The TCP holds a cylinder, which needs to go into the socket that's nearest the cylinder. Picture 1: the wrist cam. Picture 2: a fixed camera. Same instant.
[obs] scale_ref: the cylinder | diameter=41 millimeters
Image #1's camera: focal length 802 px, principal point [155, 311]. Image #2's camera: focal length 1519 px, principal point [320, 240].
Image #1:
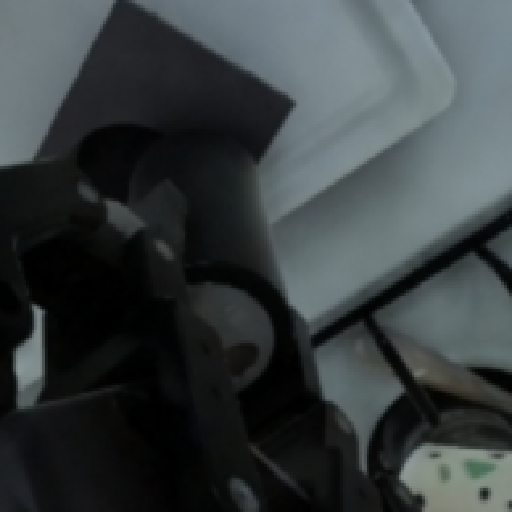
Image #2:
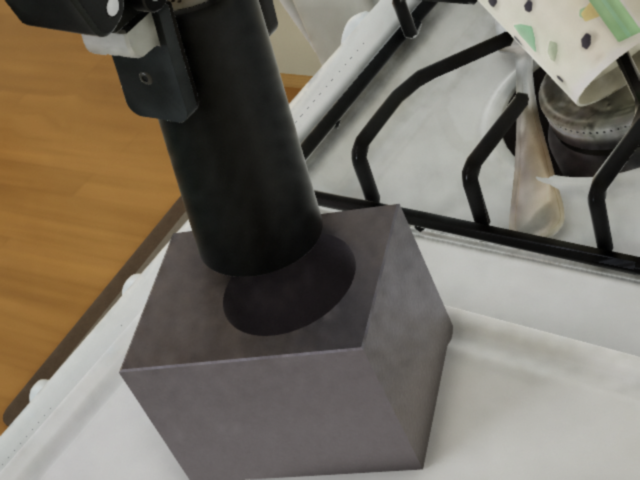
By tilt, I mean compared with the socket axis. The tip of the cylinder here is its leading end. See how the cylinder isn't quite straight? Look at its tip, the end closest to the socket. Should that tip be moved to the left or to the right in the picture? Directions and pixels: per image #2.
Right

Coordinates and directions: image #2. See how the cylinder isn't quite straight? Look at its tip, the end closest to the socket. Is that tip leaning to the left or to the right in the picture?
Left

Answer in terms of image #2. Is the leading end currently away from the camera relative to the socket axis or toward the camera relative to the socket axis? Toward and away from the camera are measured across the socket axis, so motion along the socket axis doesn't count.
Away

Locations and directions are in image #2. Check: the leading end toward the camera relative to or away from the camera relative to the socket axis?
Away

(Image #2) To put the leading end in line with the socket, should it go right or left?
Right

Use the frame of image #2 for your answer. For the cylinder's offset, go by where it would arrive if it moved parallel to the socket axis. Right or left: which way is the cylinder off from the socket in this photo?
It's off to the left.

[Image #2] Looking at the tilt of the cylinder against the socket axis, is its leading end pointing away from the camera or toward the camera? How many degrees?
Toward, 1°
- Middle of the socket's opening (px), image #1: [126, 194]
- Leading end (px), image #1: [195, 192]
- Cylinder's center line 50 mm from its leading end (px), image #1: [198, 259]
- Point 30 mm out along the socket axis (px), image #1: [116, 215]
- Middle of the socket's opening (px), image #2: [288, 282]
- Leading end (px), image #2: [260, 236]
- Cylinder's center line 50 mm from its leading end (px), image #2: [222, 107]
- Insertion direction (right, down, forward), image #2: [0.35, 0.71, 0.62]
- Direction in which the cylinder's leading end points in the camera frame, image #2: [0.21, 0.78, 0.59]
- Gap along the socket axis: 4 mm
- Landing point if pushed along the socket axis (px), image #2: [265, 246]
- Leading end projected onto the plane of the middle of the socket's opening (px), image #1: [195, 189]
